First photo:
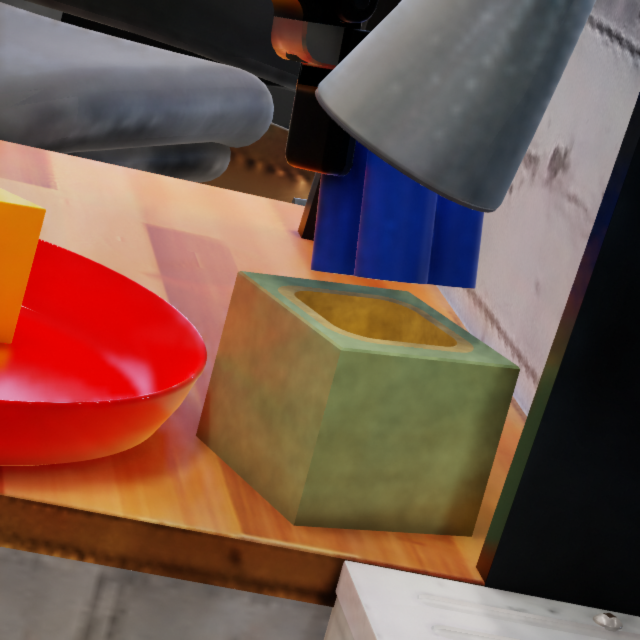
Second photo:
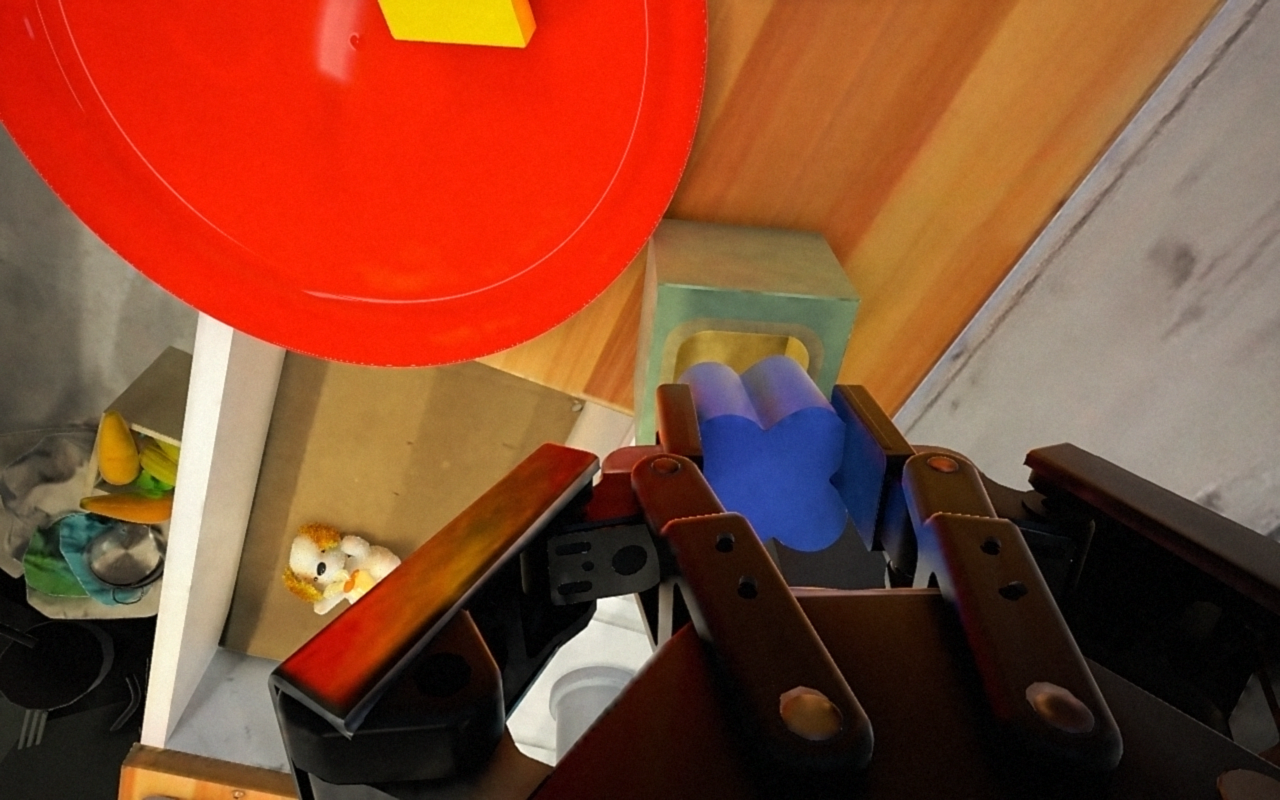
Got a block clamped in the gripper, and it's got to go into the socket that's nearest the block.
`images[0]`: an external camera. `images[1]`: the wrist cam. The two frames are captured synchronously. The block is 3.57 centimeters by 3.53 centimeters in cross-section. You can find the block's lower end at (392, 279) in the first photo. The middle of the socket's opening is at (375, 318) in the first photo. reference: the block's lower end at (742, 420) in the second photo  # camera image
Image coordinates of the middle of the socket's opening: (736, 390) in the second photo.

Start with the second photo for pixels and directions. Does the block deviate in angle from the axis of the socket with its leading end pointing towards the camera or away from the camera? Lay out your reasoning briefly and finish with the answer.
Leading end at (742, 420)
30 mm back along its center line: (761, 467)
If it were straight, that would be at (759, 494)
The difference has a component of 23.0 px towards the camera
At about 3.19 px/mm, that's 23.0 / 3.19 = 7.2 mm
Its back end leans asin(7.2 / 30) = 14° that way, so its leading end points away from the camera
Final answer: away
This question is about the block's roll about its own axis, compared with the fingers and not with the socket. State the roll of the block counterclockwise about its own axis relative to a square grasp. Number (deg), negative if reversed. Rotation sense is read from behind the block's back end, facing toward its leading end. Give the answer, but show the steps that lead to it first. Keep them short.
Across its leading end, its midline runs from (677, 425) to (807, 415)
Square in the fingers, that would run from (677, 420) to (807, 420)
So it's rolled about 5° counterclockwise
Final answer: +5
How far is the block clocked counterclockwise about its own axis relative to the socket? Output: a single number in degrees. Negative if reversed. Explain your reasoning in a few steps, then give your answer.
Across its leading end, its midline runs from (677, 425) to (807, 415)
Matched to the socket, that would run from (678, 415) to (806, 425)
So it's rolled about 10° counterclockwise
Final answer: +10
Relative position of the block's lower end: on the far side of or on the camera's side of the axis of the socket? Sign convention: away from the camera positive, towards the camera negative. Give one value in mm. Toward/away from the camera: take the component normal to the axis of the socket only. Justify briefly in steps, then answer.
The second photo: leading end at (742, 420), socket at (736, 390)
The first photo: leading end at (392, 279), socket at (375, 318)
Let g be the gap along the axis, d the offset away from the second photo's camera, and s the offset to the right in the second photo
s ≈ -0.3 mm
In the second photo it looks 8.4 mm out along the axis: 0.57 g + 0.82 d = 8.4
In the first photo it looks 10.9 mm out along the axis: 0.97 g - 0.14 d + 0.19 s = 10.9
Solving: g = 11.6 mm, d = 2.2 mm
Final answer: +2.2
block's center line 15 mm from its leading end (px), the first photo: (399, 222)
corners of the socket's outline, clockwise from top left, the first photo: (283, 287), (401, 301), (469, 349), (347, 336)
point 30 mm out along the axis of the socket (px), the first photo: (405, 209)
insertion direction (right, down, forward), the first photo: [-0.25, 0.94, 0.25]
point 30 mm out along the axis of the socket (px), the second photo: (751, 456)
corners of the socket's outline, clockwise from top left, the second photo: (680, 327), (815, 338), (786, 446), (664, 437)
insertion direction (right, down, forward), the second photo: [-0.02, -0.56, 0.83]
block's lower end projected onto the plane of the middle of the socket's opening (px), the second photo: (737, 396)
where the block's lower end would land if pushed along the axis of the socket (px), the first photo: (381, 321)
